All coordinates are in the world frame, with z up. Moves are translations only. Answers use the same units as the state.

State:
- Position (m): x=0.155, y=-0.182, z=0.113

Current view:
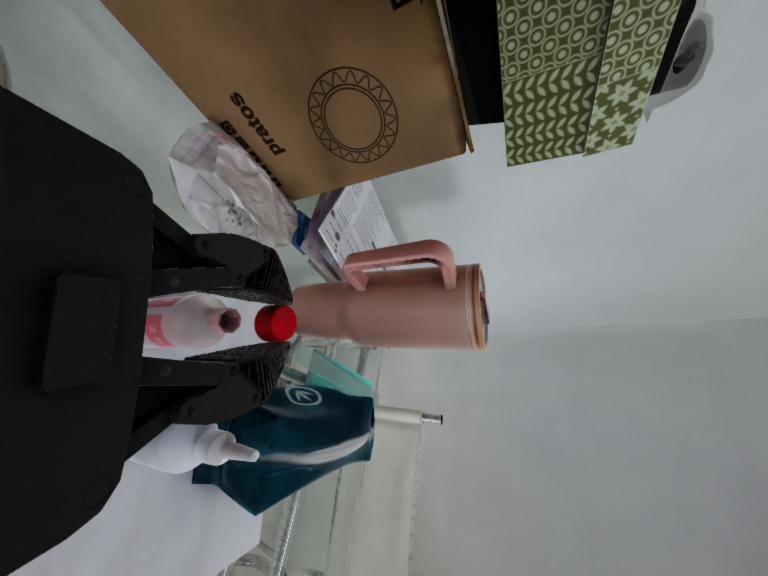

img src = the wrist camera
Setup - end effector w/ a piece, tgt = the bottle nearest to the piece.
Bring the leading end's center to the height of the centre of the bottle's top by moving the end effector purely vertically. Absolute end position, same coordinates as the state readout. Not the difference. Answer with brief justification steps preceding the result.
Now at x=0.155, y=-0.182, z=0.113
Move by x=0.000, y=0.000, z=-0.037
x: 0.155 + 0.000 = 0.155
y: -0.182 + 0.000 = -0.182
z: 0.113 - 0.037 = 0.076
Answer: x=0.155, y=-0.182, z=0.076
